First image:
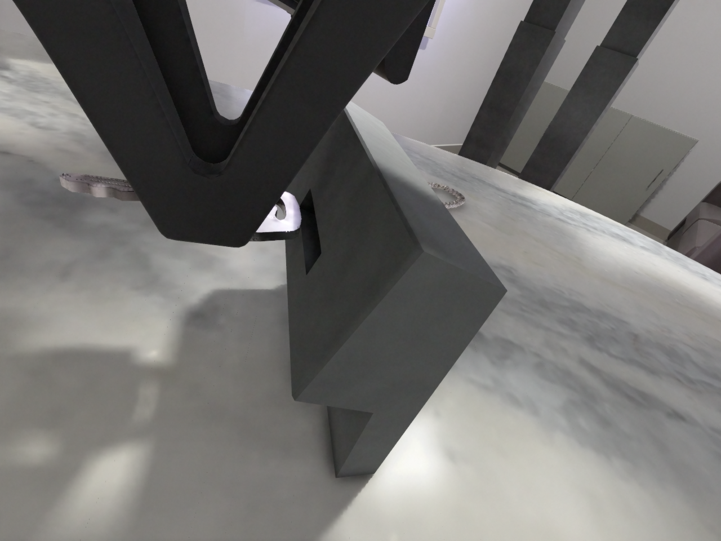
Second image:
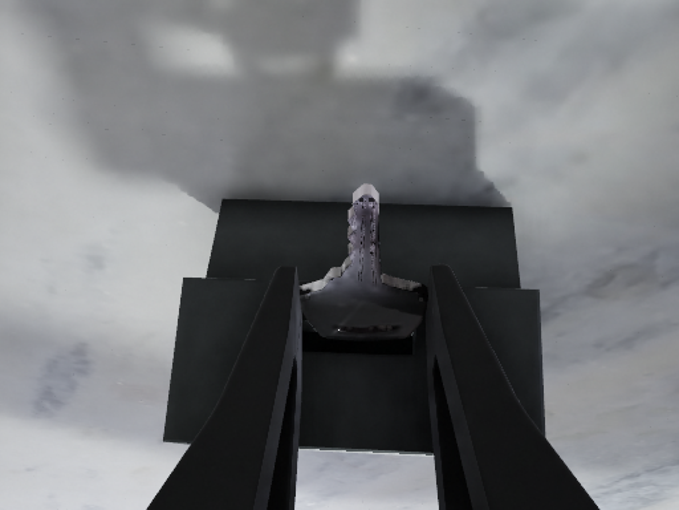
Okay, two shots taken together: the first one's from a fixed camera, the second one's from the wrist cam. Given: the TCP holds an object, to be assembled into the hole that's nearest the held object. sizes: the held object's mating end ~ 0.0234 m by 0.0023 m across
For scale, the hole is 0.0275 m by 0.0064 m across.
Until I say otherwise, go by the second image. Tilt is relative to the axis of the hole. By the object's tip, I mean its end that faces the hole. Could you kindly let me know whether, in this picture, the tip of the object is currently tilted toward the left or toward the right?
The tip is tilted toward the left.

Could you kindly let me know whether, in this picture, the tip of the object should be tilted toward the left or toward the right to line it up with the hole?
The tip should be tilted toward the right.

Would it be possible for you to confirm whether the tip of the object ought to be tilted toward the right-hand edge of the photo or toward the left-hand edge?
It ought to be tilted toward the right-hand edge.

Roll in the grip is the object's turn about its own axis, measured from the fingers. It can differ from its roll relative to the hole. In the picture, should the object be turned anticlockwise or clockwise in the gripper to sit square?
anticlockwise

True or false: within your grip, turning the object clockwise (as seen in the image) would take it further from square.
True

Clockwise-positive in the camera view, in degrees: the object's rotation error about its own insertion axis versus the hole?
-2°

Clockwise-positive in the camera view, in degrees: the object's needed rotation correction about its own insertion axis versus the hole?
2°

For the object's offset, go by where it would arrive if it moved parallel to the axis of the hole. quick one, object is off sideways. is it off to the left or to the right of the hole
to the right

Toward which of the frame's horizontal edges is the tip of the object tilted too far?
Toward the bottom edge
